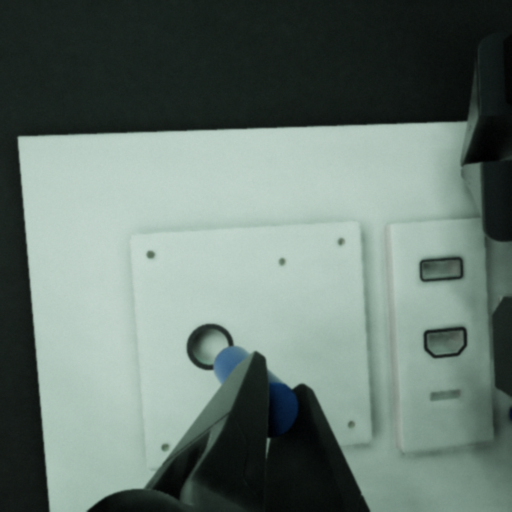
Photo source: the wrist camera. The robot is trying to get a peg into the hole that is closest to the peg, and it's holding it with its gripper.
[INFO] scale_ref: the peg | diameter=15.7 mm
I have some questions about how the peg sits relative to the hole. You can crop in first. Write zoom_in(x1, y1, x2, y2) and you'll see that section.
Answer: zoom_in(150, 290, 310, 450)
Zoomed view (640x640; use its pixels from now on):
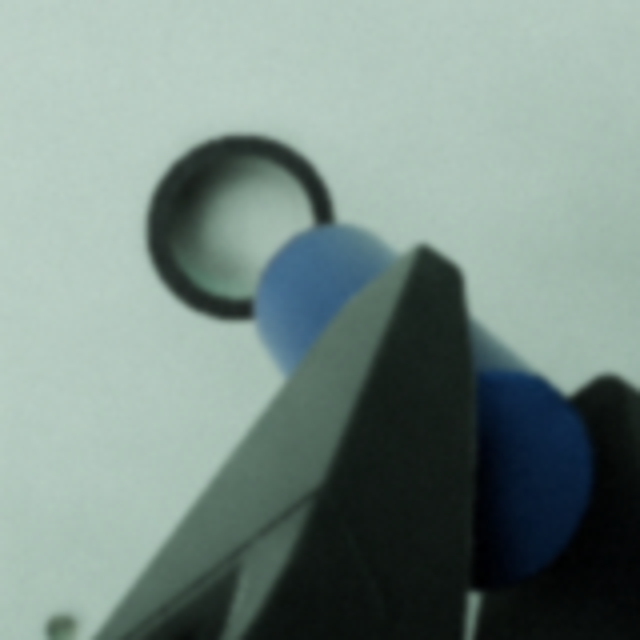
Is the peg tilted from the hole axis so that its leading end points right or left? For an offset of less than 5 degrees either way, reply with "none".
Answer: Left
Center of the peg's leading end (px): (331, 301)
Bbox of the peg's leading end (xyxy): [252, 222, 407, 380]
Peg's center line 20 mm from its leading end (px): (385, 361)
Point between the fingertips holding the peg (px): (474, 344)
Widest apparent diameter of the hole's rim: 148 px
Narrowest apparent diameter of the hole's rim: 143 px
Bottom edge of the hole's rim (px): (241, 300)
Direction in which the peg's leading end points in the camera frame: [-0.29, -0.01, 0.96]
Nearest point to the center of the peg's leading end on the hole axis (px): (244, 309)
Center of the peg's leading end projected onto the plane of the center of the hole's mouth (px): (313, 222)
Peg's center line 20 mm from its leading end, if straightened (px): (345, 368)
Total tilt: 10 degrees
